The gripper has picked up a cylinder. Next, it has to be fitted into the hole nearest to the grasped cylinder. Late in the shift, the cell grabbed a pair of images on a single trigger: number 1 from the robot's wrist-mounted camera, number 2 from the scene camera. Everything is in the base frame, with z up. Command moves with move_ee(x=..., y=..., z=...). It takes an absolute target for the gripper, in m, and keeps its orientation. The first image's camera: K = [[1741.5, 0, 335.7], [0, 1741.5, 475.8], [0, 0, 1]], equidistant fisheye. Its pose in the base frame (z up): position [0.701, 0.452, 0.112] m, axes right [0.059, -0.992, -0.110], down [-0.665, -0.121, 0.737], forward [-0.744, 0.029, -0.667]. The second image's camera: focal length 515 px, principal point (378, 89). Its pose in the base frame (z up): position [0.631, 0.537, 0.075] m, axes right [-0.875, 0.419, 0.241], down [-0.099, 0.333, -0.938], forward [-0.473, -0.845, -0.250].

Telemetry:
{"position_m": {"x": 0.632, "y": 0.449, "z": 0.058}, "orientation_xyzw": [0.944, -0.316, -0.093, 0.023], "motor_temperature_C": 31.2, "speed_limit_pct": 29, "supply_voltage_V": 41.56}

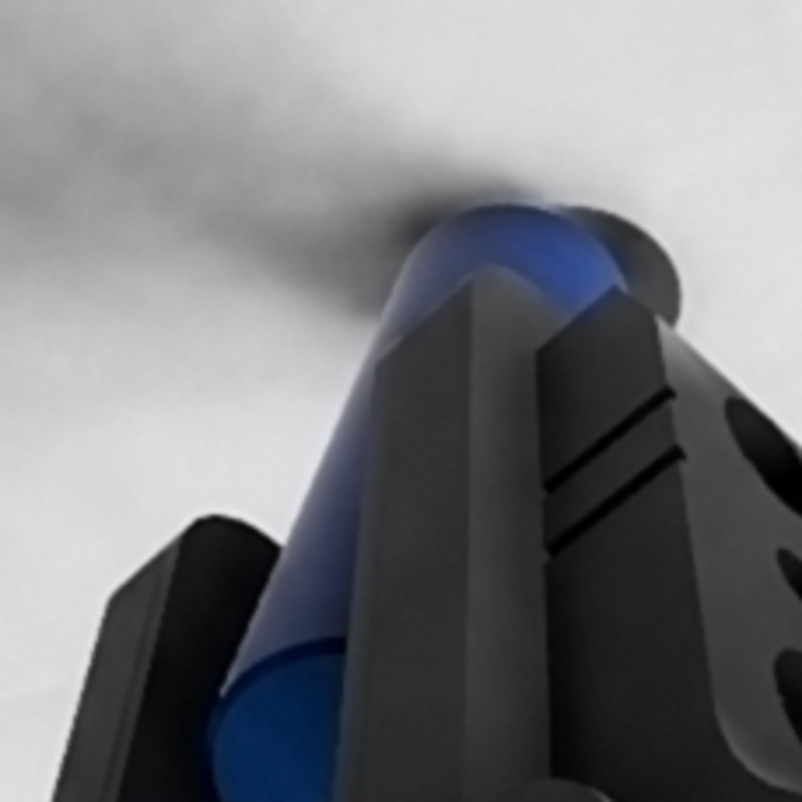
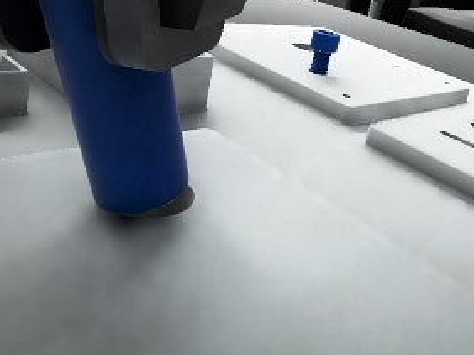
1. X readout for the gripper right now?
0.632
